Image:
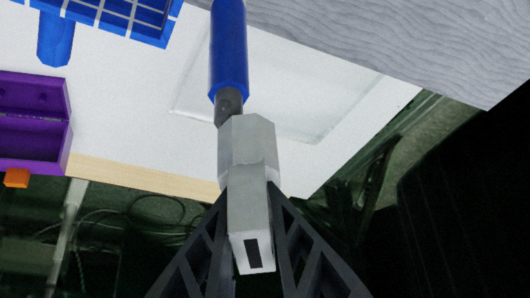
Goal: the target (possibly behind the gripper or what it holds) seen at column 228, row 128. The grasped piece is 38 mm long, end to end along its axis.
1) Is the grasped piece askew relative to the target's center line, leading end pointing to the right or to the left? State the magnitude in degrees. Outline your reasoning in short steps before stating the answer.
Leading end at (247, 133)
30 mm back along its center line: (252, 224)
If it were straight, that would be at (250, 229)
The difference has a component of 1.2 px to the right
At about 4.14 px/mm, that's 1.2 / 4.14 = 0.3 mm
Its tail end leans asin(0.3 / 30) = 1° that way, so its leading end points to the left
Answer: 1° left
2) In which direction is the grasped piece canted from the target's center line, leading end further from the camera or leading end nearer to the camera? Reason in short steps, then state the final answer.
Leading end at (247, 133)
30 mm back along its center line: (252, 224)
If it were straight, that would be at (250, 229)
The difference has a component of 4.5 px nearer to the camera
At about 1.89 px/mm, that's 4.5 / 1.89 = 2.4 mm
Its tail end leans asin(2.4 / 30) = 5° that way, so its leading end points further from the camera
Answer: Further
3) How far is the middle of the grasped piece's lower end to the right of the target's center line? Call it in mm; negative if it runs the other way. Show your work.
Leading end at (247, 133), target at (228, 128)
Gap along the axis ≈ 2.2 mm
Pushed straight on, it lands at (247, 127)
Its miss has a component of 18.7 px to the right
Scale that way ≈ 3.47 px/mm
Offset = 18.7 / 3.47 = 5.4 mm
Answer: +5.4
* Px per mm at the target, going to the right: 3.5
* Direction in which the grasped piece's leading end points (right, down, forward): [-0.06, -0.75, 0.66]
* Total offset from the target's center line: 5.4 mm
